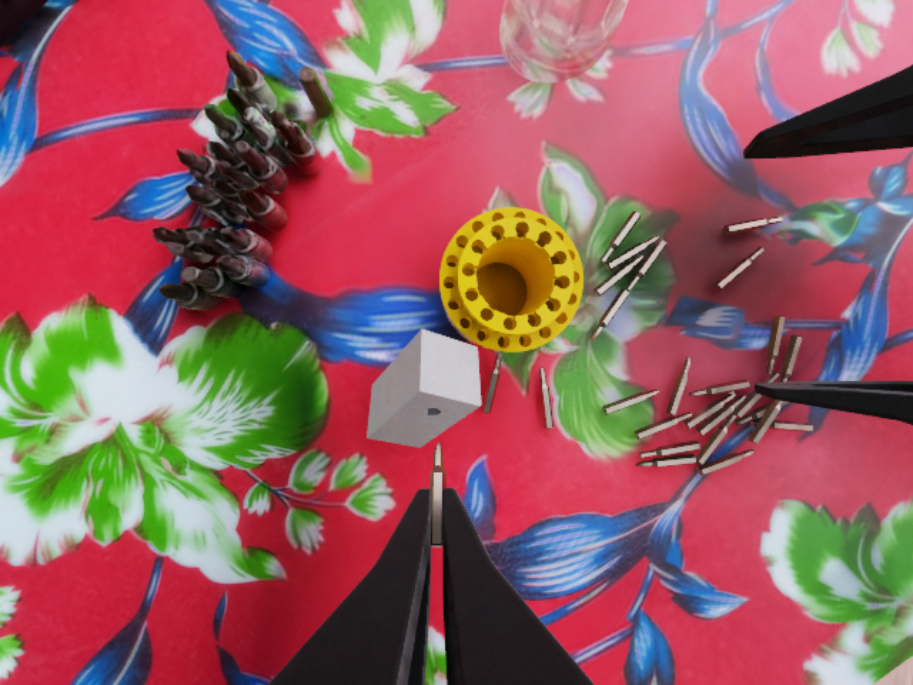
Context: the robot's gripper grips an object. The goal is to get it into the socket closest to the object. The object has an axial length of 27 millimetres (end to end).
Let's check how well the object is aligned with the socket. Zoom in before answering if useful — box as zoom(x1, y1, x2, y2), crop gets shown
zoom(320, 390, 550, 620)
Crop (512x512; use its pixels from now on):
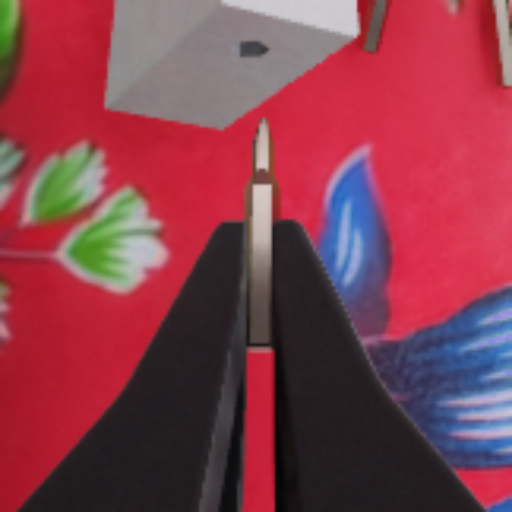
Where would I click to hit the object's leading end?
(263, 118)
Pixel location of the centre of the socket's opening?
(249, 49)
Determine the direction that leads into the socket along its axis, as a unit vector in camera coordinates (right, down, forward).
[-0.03, -0.82, 0.56]
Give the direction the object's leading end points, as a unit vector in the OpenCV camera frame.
[-0.01, -0.84, 0.55]
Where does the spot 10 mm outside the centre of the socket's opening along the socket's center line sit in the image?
(248, 117)
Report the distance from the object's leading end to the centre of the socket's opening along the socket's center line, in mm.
11.6 mm
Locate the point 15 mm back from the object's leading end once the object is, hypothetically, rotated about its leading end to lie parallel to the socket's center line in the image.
(263, 238)
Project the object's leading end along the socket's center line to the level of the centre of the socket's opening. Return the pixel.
(263, 37)
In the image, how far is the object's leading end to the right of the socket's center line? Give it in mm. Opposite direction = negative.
2.0
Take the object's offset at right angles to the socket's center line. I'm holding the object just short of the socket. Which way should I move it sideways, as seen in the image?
Left.
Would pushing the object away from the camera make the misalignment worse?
No
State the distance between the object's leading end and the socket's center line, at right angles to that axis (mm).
4.4 mm
